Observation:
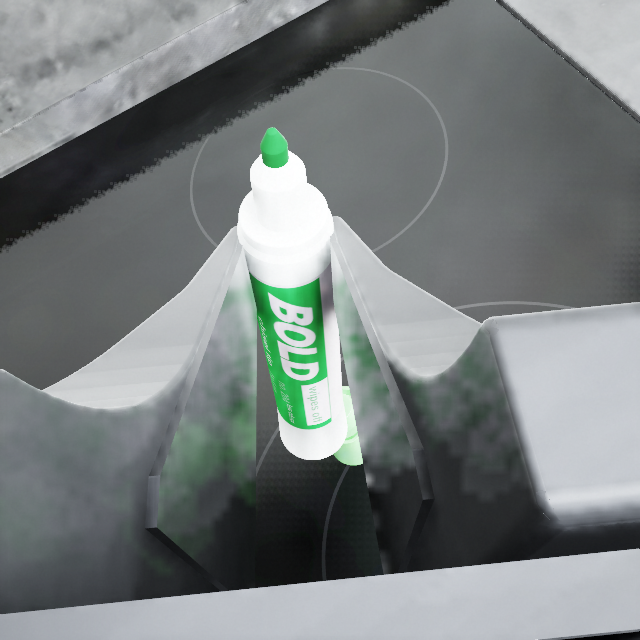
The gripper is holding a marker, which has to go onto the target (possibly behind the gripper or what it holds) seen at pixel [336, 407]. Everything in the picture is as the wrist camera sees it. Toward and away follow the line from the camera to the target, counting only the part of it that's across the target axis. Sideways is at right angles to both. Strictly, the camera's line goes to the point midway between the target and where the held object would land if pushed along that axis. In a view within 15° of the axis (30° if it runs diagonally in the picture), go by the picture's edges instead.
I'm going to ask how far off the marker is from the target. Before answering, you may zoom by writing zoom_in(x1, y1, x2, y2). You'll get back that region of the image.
zoom_in(220, 350, 380, 510)
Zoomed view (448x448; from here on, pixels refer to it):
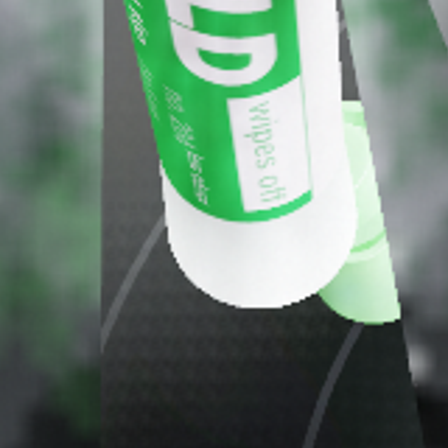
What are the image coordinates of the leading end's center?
(262, 220)
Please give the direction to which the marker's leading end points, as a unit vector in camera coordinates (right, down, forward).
[0.05, 0.53, 0.85]
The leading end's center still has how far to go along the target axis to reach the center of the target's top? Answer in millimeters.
3.4 mm
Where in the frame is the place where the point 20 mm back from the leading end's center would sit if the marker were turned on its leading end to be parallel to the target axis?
(211, 139)
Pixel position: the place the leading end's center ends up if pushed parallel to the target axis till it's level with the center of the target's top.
(270, 232)
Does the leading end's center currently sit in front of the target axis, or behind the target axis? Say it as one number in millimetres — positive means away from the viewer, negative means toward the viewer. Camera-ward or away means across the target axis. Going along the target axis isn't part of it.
-4.0
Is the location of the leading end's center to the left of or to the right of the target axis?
left
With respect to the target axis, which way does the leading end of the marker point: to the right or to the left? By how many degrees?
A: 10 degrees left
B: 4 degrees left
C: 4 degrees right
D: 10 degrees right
A
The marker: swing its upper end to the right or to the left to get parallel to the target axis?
left
